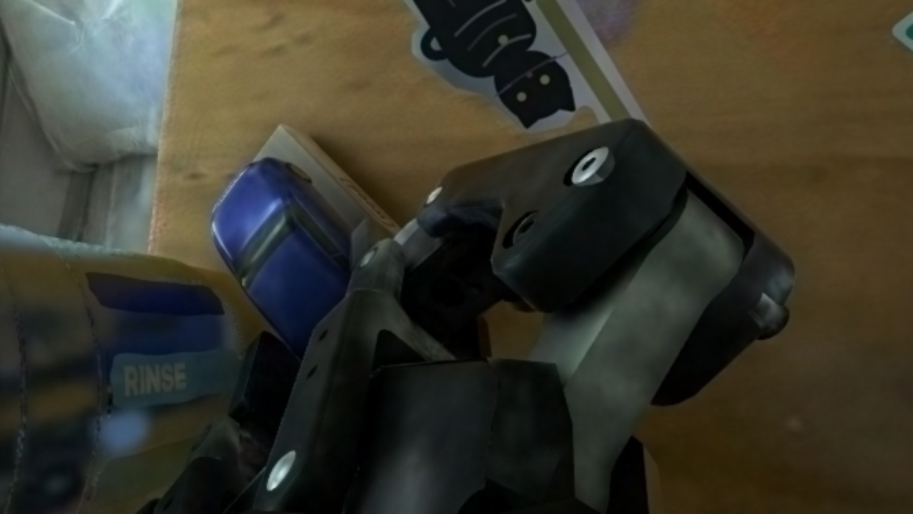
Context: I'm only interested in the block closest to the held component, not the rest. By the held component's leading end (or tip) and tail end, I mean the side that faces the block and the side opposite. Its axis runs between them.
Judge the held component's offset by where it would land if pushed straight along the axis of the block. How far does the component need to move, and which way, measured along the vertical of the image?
9.8 mm toward the top

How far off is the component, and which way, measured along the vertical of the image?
9.8 mm toward the bottom

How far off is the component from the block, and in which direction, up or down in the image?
9.8 mm down

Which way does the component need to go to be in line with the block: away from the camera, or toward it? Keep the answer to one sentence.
It needs to go away from the camera.

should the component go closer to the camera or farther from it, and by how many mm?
farther from the camera, 2.8 mm
